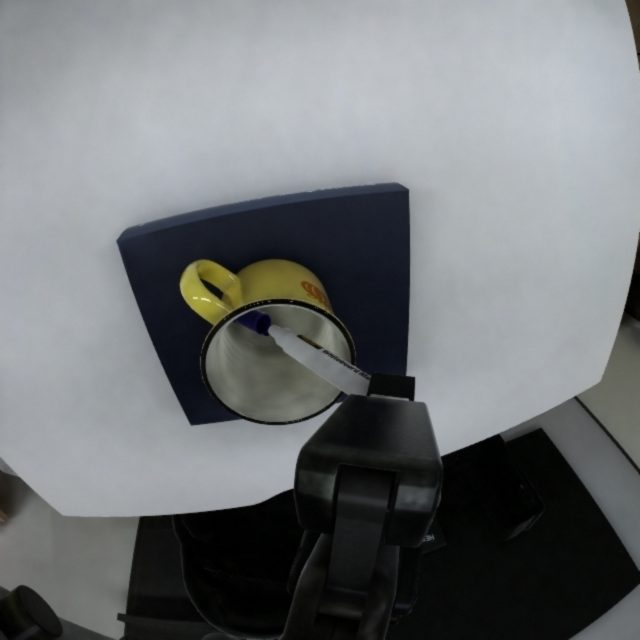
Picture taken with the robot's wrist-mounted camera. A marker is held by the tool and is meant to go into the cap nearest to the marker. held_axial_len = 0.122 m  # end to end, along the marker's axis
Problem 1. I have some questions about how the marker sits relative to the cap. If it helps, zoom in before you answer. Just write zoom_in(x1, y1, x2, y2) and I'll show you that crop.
zoom_in(230, 280, 330, 380)
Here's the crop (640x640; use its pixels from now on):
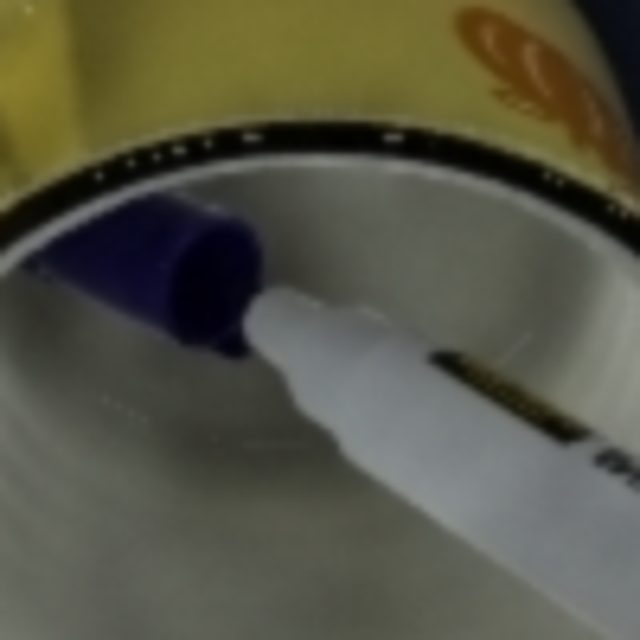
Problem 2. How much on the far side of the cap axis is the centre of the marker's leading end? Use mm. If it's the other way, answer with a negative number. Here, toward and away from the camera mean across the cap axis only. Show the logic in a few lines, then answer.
Leading end at [231, 291], cap at [213, 282]
Gap along the axis ≈ 7.4 mm
Pushed straight in, it lands at [186, 271]
Its miss has a component of 29.1 px closer to the camera
Scale that way ≈ 6.18 px/mm
Offset = 29.1 / 6.18 = 4.7 mm
Answer: -4.7
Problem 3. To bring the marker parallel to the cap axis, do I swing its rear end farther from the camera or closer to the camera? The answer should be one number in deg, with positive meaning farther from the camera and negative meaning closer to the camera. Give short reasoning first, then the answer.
Leading end at [231, 291]
50 mm back along its center line: [539, 492]
If it were straight, that would be at [594, 450]
The difference has a component of 28.5 px closer to the camera
At about 5.75 px/mm, that's 28.5 / 5.75 = 5.0 mm
Its rear end leans asin(5.0 / 50) = 6° that way, so its leading end points farther from the camera
Answer: 6
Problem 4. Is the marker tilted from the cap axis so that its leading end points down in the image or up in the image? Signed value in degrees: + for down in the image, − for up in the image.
-6
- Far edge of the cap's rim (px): [249, 298]
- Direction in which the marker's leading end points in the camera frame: [-0.67, -0.36, 0.65]
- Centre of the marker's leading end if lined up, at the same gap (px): [258, 302]
